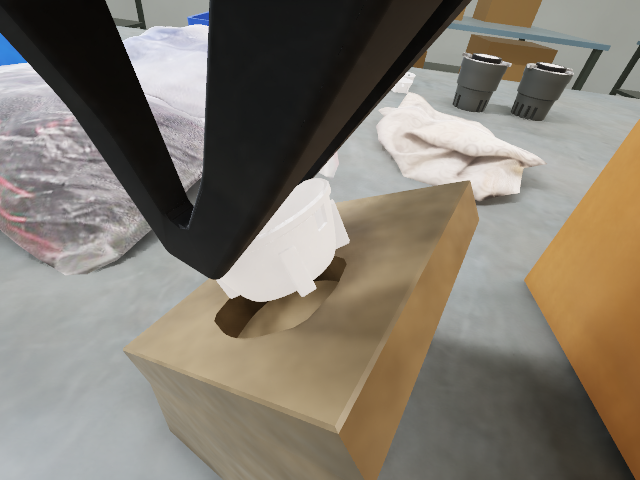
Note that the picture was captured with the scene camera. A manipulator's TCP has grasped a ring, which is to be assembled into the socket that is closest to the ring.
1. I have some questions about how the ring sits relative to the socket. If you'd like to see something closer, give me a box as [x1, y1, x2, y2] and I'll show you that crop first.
[140, 170, 440, 470]
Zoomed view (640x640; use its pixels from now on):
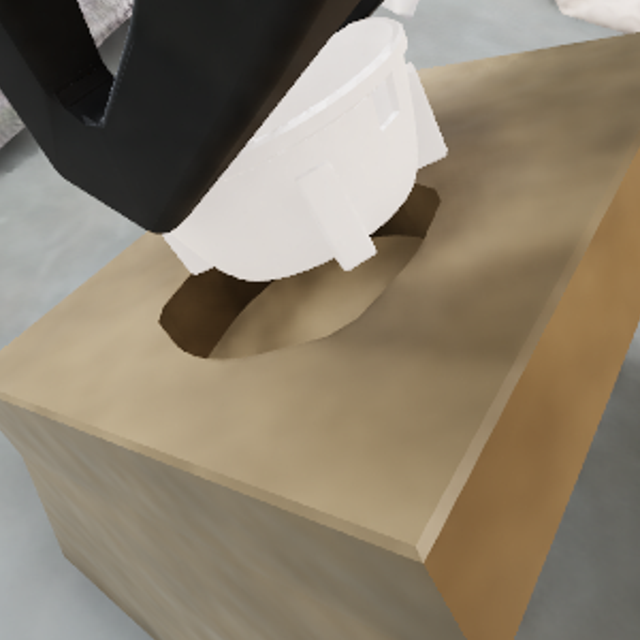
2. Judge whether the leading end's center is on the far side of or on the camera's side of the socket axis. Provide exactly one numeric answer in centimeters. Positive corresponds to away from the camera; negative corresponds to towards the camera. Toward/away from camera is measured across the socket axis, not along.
0.2
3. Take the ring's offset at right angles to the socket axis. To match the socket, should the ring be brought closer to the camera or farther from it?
Closer
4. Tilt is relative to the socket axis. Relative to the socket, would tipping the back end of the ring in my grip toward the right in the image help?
Yes
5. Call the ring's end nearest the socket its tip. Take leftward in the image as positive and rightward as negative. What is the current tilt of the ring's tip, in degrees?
-2°
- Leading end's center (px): [319, 210]
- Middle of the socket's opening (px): [298, 255]
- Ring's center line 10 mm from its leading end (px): [282, 145]
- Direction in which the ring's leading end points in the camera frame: [0.42, 0.83, 0.37]
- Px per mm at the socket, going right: 8.0
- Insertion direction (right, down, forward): [0.38, 0.85, 0.37]
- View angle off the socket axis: 64°
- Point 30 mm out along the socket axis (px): [184, 40]
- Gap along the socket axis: 0.3 cm
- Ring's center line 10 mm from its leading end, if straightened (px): [285, 143]
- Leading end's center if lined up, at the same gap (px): [287, 233]
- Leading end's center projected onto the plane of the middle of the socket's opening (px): [330, 231]
